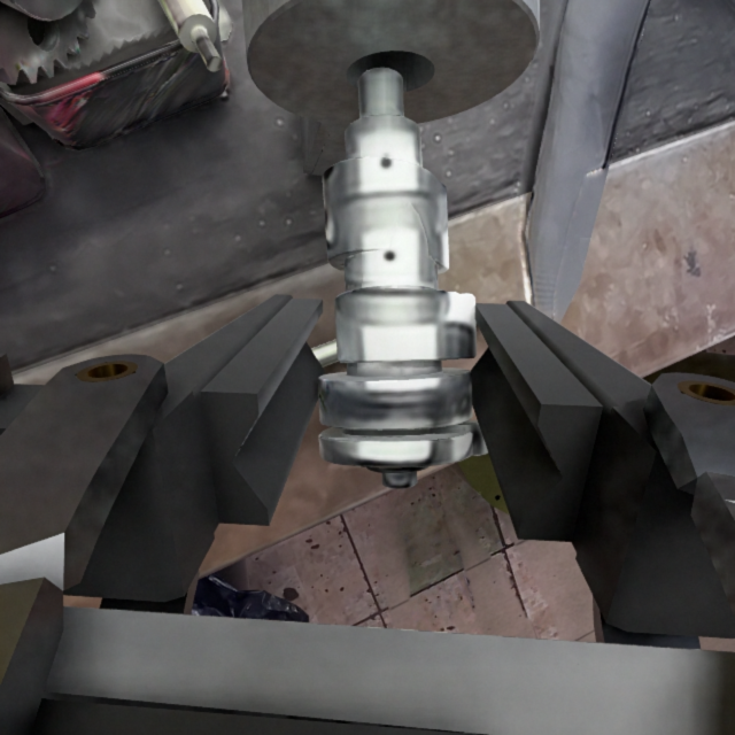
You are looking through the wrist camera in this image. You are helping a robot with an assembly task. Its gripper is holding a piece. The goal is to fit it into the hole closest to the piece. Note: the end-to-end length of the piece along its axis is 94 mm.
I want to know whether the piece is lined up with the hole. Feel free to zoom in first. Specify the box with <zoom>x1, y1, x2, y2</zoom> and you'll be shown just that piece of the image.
<zoom>140, 0, 540, 400</zoom>
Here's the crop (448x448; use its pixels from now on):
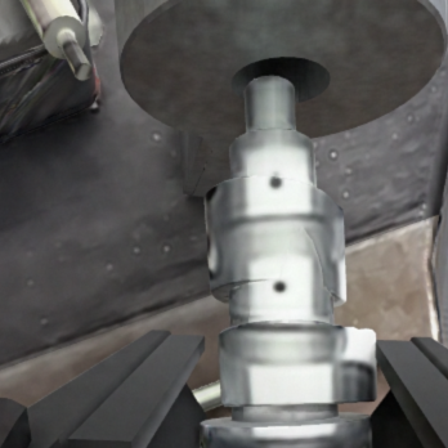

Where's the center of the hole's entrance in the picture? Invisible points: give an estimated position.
(280, 83)

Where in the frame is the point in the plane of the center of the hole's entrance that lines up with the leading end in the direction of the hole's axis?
(269, 86)

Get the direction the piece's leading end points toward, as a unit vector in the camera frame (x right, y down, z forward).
[-0.04, -1.00, -0.07]

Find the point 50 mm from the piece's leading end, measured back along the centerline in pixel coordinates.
(278, 341)

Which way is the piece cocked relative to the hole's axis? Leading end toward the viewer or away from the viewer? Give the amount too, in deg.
Away, 4°

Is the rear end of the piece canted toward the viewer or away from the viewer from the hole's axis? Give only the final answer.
Toward

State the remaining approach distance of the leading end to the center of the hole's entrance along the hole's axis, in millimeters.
0.5 mm

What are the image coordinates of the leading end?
(269, 88)

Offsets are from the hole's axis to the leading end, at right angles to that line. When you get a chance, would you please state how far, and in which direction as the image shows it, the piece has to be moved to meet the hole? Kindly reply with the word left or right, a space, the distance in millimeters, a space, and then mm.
right 2.3 mm

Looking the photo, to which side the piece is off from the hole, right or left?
Left
